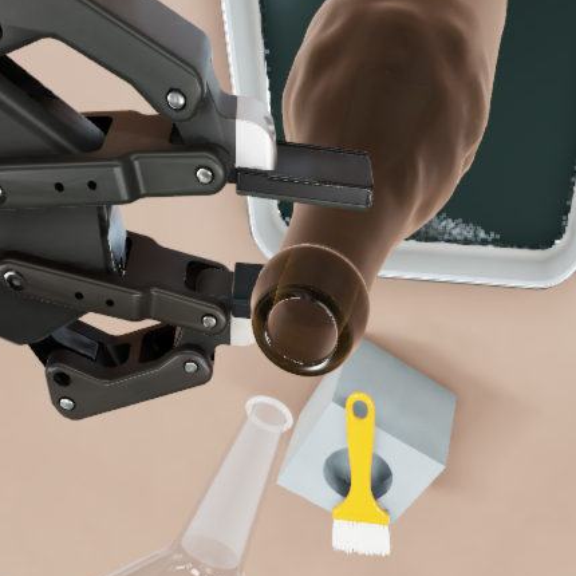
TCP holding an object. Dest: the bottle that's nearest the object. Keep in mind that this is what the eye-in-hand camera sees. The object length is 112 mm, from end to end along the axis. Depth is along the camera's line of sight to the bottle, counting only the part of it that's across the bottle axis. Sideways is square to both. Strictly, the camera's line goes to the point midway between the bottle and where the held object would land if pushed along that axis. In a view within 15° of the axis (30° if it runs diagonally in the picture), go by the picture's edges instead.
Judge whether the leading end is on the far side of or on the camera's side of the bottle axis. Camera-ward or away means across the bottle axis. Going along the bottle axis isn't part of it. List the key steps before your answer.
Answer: Leading end at (270, 412), bottle at (301, 333)
Gap along the axis ≈ 31.3 mm
Pushed straight in, it lands at (297, 341)
Its miss has a component of 9.1 px away from the camera
Scale that way ≈ 3.09 px/mm
Offset = 9.1 / 3.09 = 2.9 mm
Answer: Far side

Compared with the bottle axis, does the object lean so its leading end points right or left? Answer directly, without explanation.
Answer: Right

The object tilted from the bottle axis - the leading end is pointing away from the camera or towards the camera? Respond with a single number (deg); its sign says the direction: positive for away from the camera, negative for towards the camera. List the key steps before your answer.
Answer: If it were straight, the object would be seen about 41° from end-on
It's seen about 53° from end-on
Its rear end leans 53 - 41 = 12° away from the camera, so its leading end points towards the camera
Answer: -12

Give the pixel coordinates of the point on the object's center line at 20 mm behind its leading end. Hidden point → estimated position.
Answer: (243, 474)

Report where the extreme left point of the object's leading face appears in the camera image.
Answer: (247, 401)

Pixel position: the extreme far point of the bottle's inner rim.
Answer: (290, 361)

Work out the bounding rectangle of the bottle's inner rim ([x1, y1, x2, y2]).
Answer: [265, 299, 337, 365]

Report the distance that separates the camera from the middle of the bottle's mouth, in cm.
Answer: 22.4 cm

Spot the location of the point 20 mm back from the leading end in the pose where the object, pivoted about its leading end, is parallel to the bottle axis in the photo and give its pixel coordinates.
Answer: (250, 464)
